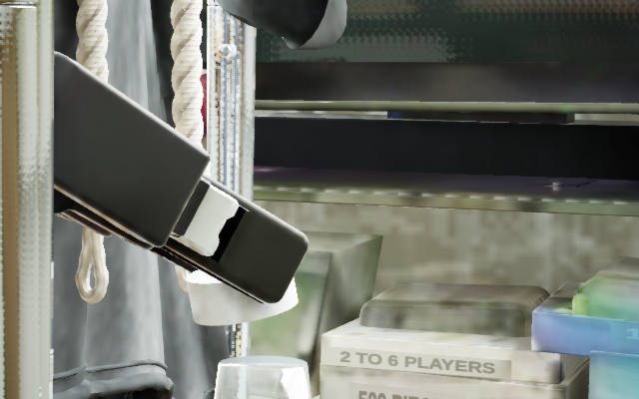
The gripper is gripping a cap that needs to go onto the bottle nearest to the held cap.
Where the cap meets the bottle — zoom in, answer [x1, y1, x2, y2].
[190, 199, 390, 399]
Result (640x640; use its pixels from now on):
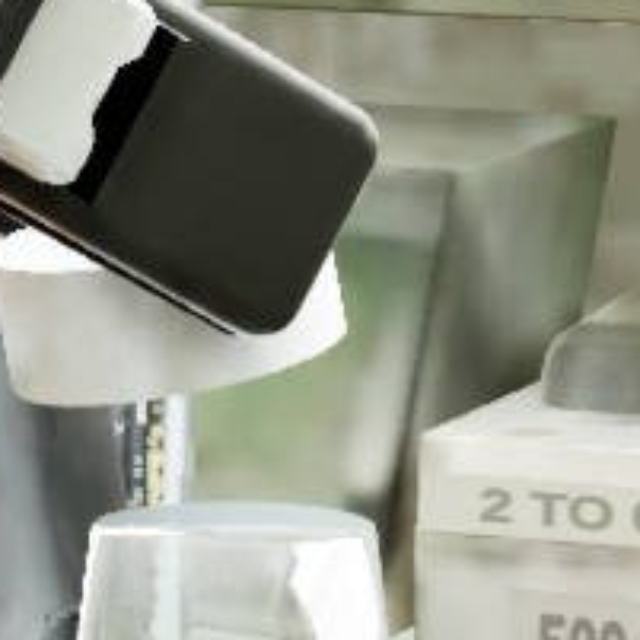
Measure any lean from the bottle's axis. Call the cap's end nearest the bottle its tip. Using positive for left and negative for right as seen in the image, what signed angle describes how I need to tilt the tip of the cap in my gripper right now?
11°
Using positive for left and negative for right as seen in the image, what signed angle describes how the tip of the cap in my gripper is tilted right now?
-11°
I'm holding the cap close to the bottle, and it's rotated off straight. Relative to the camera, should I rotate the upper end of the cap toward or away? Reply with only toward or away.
away
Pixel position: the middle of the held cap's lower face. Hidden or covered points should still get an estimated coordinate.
(179, 357)
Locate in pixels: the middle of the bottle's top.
(233, 526)
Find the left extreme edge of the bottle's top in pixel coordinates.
(89, 525)
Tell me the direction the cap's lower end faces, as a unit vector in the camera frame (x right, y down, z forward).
[0.17, 0.97, 0.17]
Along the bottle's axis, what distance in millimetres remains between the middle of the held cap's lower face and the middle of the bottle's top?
15.3 mm
